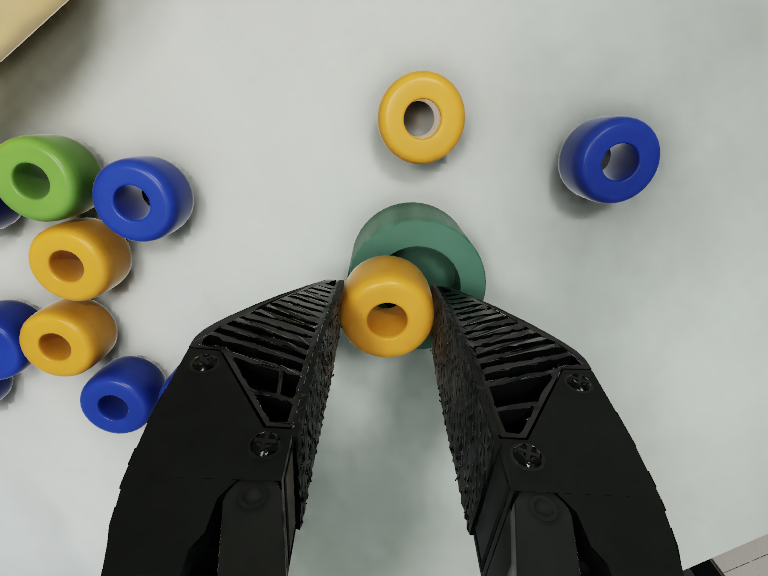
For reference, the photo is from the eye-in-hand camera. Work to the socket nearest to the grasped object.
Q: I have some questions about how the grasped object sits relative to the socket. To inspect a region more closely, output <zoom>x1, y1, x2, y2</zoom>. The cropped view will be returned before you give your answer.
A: <zoom>280, 180, 540, 440</zoom>
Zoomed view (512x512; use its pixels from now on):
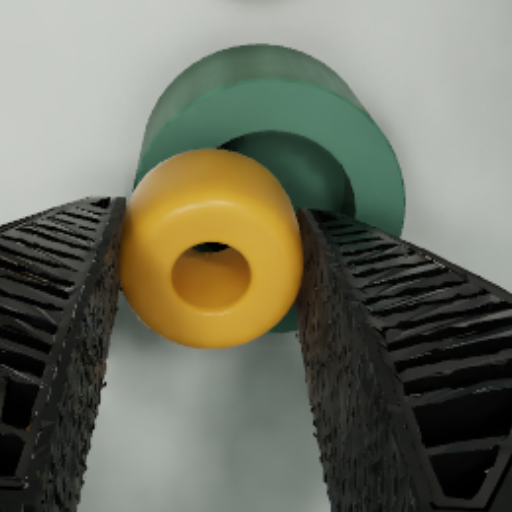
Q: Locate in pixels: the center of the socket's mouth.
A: (268, 214)
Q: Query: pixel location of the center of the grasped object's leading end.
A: (209, 220)
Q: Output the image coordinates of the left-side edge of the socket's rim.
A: (182, 225)
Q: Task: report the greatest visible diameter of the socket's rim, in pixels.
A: 174
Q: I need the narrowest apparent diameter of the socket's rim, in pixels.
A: 161
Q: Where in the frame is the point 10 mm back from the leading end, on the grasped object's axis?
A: (210, 249)
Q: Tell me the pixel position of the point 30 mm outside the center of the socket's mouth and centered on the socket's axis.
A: (286, 295)
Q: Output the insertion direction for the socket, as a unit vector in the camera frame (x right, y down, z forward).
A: [-0.01, -0.36, 0.93]
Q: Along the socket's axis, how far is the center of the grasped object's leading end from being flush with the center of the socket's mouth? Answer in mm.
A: 1.3 mm
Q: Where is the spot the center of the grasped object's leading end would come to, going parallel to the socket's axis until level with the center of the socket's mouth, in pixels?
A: (209, 217)
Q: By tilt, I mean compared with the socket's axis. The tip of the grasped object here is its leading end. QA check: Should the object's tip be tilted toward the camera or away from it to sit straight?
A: The tip should be tilted 5° away from the camera.
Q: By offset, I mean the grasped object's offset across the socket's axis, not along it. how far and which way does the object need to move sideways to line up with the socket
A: 9.9 mm right
